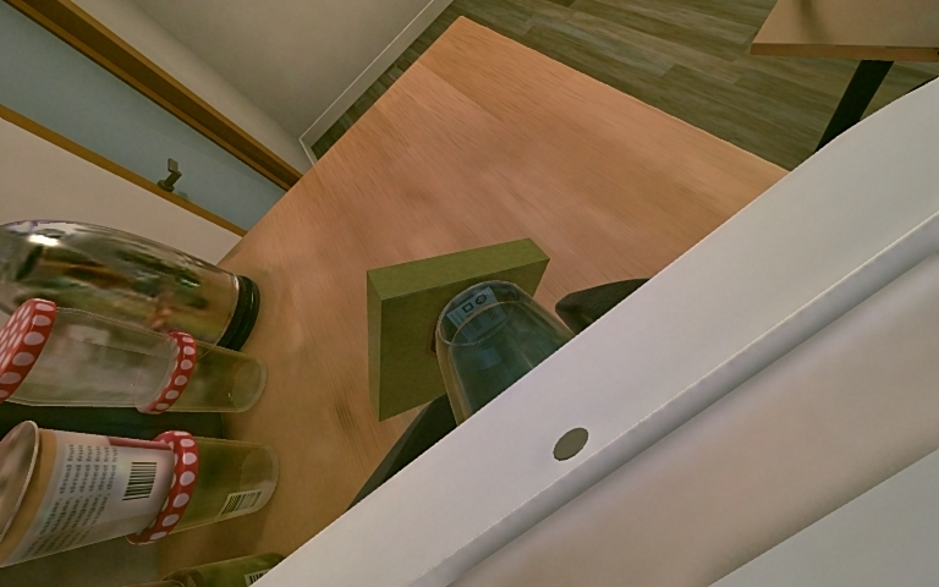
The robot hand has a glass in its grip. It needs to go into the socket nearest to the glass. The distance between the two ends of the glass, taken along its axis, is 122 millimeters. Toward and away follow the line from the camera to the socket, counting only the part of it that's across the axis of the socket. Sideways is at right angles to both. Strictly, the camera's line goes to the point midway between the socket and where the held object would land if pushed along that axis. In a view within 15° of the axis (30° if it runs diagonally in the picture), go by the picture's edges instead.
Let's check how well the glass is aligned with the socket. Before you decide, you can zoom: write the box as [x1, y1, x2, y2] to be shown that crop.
[320, 190, 560, 430]
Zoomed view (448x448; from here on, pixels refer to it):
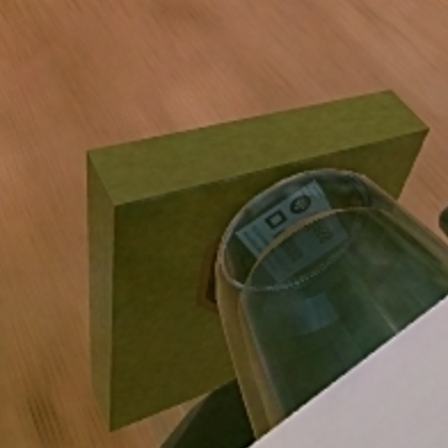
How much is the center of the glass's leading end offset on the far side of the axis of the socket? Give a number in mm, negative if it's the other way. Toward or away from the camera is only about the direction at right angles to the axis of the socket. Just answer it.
-15.8
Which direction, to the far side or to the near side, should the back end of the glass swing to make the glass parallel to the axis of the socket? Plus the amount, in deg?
Far side, 5°
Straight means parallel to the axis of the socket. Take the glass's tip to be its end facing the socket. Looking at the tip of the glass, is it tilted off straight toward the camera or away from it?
Away
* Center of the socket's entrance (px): (292, 249)
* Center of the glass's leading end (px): (292, 232)
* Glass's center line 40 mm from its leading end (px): (366, 342)
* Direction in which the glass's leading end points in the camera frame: [-0.44, -0.64, 0.62]
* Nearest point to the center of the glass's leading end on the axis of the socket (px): (299, 259)
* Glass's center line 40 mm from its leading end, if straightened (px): (371, 344)
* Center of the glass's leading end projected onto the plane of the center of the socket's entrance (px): (285, 221)
